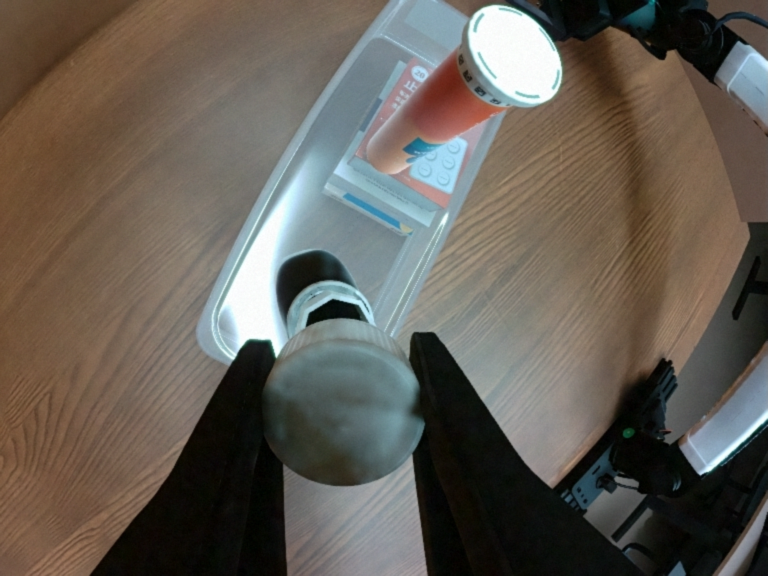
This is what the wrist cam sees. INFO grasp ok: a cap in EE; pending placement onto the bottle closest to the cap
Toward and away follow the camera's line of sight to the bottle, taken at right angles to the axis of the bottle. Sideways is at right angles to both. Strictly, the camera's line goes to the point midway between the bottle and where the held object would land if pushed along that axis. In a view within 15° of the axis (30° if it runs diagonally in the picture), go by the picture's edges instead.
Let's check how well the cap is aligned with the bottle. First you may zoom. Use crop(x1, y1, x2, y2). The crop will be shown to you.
crop(170, 260, 450, 540)
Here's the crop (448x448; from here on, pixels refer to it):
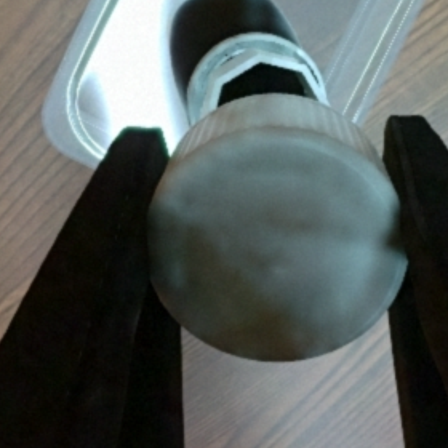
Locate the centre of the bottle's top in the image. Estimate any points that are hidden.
(268, 118)
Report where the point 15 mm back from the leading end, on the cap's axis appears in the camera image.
(276, 256)
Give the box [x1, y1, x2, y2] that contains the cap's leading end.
[163, 93, 389, 302]
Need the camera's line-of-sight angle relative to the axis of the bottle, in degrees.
15°
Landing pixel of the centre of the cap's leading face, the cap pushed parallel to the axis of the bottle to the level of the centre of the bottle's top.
(241, 137)
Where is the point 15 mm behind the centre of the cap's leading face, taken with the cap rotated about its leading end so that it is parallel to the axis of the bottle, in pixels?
(300, 252)
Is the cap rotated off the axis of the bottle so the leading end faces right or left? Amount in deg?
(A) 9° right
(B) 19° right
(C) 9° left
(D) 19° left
A
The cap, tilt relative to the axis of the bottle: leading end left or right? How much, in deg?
right, 9°
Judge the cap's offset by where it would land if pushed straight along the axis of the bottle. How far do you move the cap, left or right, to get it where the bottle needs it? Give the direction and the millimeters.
6.1 mm right
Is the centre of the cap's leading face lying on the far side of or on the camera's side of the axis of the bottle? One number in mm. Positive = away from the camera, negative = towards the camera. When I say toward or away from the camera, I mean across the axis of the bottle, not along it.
+0.5
